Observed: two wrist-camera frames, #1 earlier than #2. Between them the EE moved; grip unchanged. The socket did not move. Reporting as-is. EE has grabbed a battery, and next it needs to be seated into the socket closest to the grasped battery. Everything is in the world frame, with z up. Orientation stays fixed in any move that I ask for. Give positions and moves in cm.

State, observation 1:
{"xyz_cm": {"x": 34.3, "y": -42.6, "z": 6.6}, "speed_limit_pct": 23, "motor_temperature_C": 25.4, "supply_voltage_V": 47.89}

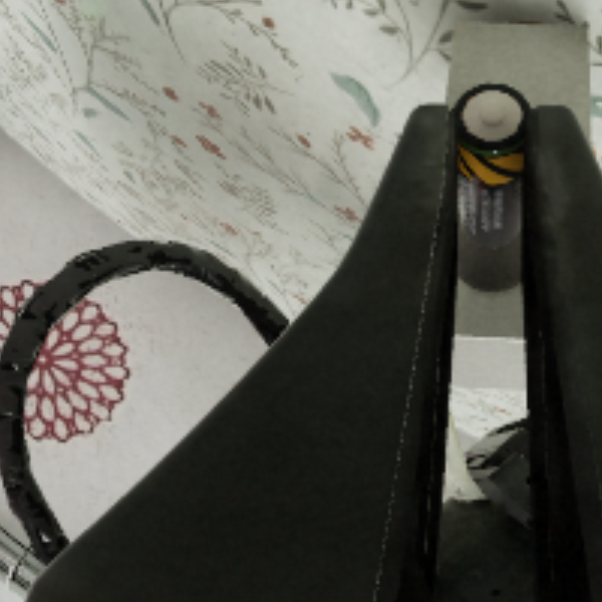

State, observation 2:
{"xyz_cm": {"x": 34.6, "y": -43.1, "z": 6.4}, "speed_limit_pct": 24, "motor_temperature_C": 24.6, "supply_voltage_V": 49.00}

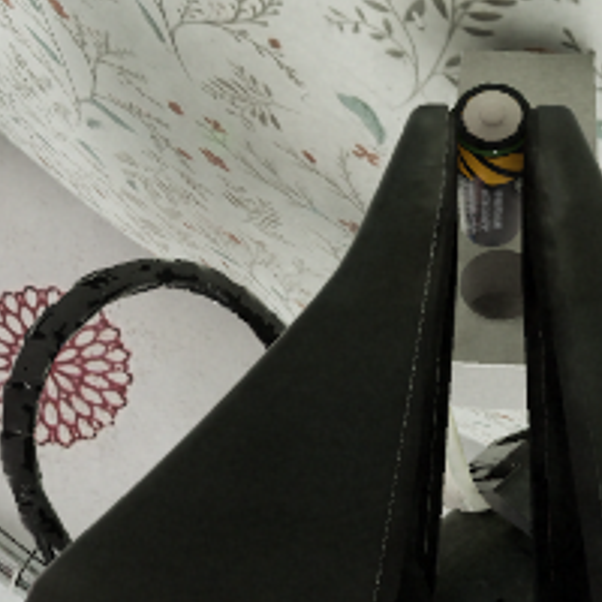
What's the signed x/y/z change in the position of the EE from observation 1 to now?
{"x": 0.3, "y": -0.5, "z": -0.2}
